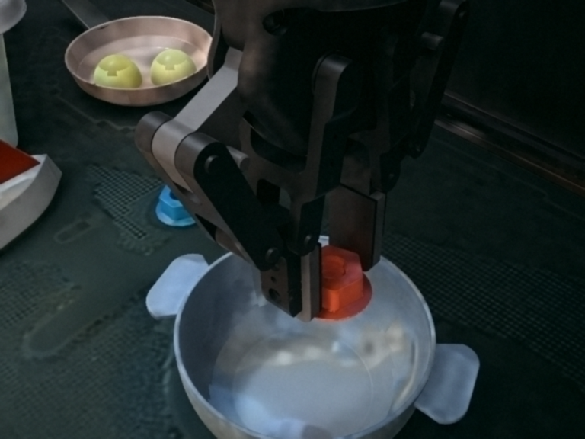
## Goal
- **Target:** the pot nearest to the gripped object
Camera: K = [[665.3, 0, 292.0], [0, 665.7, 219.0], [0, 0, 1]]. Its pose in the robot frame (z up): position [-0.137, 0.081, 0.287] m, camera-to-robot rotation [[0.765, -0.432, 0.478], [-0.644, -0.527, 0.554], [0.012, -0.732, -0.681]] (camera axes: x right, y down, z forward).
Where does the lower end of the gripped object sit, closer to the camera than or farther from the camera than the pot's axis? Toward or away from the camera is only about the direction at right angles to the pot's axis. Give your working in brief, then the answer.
Bottom at (330, 290), pot at (304, 324)
Gap along the axis ≈ 31.0 mm
Pushed straight in, it lands at (327, 337)
Its miss has a component of 11.6 px closer to the camera
Scale that way ≈ 1.83 px/mm
Offset = 11.6 / 1.83 = 6.3 mm
So: Closer

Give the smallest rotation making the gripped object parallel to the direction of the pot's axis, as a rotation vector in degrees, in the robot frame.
[4, -1, 0]

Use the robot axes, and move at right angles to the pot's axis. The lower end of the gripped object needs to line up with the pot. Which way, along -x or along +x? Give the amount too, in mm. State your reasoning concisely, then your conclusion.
Move right ≈ -10.1 mm, along [0.72, -0.70, 0.00]
Move farther from the camera ≈ 6.3 mm, along [0.70, 0.72, 0.00]
x: -10.1 × 0.72 + 6.3 × 0.7 = -2.9 mm
So: -x, 2.9 mm

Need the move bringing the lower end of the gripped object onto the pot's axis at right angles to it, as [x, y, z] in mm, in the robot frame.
[-2.8, 11.6, 0.0]

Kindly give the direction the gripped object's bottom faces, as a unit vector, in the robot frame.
[-0.01, -0.07, -1.00]
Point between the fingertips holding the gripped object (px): (325, 270)
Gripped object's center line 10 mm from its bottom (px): (331, 272)
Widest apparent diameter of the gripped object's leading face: 82 px
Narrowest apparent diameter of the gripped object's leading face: 59 px
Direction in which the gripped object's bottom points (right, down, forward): [0.02, 0.77, 0.63]
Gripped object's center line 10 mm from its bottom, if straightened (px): (332, 273)
